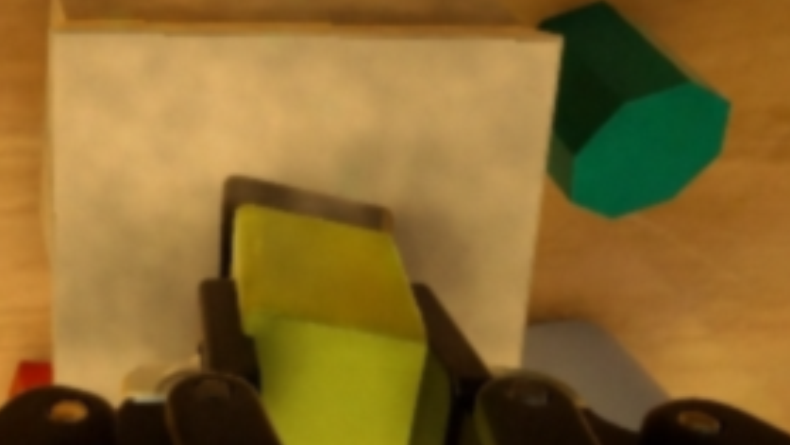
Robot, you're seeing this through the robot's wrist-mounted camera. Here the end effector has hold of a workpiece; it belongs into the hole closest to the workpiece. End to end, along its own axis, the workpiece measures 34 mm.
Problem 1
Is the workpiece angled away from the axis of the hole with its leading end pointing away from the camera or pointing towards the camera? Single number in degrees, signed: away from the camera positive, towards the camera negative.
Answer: -13
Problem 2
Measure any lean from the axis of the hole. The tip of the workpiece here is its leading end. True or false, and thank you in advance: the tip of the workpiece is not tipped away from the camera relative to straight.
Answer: True
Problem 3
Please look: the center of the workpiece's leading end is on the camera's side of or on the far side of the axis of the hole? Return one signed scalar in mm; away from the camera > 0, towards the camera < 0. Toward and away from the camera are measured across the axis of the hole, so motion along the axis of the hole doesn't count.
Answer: -0.2
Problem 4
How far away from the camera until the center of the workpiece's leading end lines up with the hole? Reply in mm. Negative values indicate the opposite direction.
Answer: 0.2
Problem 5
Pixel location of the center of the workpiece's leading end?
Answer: (307, 285)
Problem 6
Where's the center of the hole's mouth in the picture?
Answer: (303, 272)
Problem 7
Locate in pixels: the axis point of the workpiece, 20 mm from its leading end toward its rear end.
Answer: (320, 350)
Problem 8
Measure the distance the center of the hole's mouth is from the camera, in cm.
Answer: 19.1 cm
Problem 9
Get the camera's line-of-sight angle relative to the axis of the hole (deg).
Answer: 19
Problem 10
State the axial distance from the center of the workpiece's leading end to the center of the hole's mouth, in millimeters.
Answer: 8.3
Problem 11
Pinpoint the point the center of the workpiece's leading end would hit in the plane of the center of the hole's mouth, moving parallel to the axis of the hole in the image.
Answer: (303, 271)
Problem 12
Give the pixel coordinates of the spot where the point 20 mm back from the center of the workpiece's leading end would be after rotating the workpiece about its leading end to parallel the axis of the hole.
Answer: (318, 325)
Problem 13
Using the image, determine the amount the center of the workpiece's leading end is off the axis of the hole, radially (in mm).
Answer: 0.2
